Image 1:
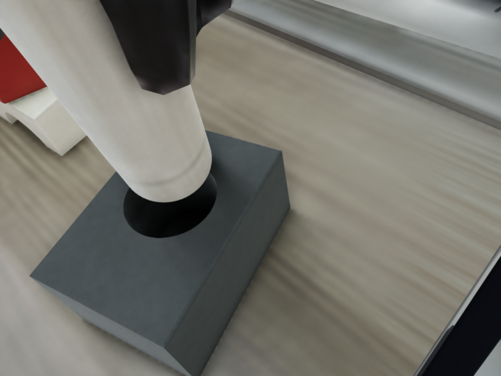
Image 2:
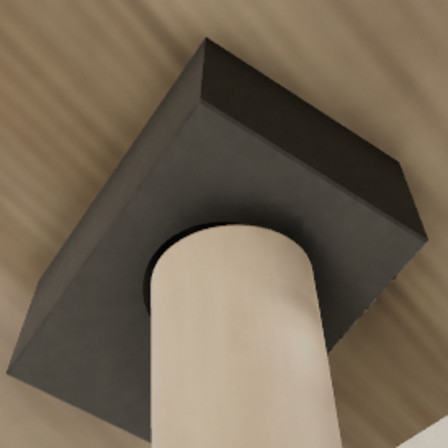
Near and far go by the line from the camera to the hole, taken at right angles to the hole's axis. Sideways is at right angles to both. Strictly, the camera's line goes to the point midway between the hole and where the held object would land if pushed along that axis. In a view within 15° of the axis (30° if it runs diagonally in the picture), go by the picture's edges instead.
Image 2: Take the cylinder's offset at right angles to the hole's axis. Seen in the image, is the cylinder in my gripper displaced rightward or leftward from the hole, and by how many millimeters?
Rightward, 1.5 mm
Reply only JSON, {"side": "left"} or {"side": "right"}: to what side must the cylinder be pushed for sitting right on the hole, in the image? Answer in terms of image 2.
{"side": "left"}
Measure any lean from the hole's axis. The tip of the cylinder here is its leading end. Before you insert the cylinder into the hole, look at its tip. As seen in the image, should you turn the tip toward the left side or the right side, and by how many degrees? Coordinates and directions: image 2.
The right side, 5 degrees
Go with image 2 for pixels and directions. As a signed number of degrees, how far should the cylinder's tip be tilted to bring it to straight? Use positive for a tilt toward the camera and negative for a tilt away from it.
-16°
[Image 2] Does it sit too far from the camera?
No.
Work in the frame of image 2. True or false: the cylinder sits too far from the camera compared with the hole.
False
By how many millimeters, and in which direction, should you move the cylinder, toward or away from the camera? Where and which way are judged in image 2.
8.5 mm away from the camera
